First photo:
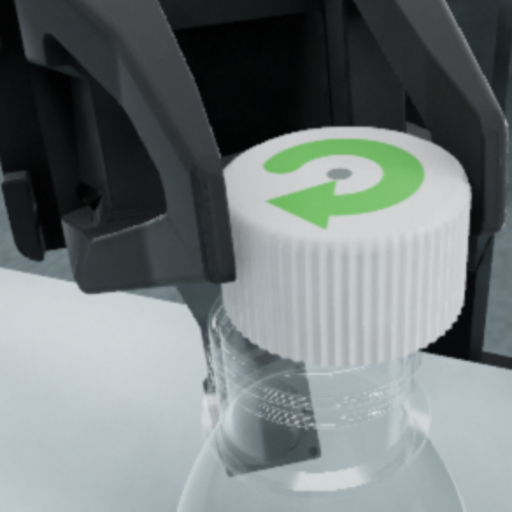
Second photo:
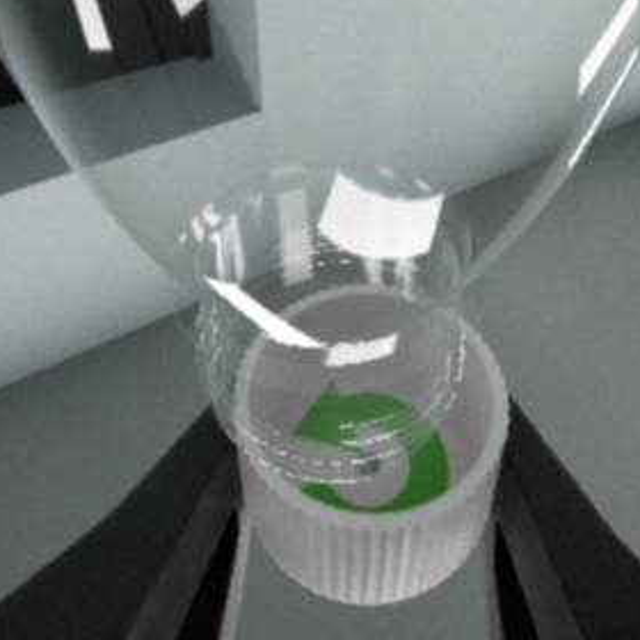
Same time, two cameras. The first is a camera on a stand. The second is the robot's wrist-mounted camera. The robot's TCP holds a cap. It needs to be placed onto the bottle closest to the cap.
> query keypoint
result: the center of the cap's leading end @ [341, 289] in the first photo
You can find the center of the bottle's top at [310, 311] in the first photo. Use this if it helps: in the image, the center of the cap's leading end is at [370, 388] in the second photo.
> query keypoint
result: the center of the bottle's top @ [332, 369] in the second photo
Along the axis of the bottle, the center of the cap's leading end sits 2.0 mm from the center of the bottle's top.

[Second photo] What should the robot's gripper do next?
Shift the cap 4.5 mm left and 1.1 mm to the far side. Then push it straight on.
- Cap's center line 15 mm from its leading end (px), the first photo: [339, 188]
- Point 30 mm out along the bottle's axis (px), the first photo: [302, 92]
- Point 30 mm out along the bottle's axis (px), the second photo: [334, 517]
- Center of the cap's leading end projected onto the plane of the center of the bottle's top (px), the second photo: [371, 377]
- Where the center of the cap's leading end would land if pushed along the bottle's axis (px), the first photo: [341, 301]
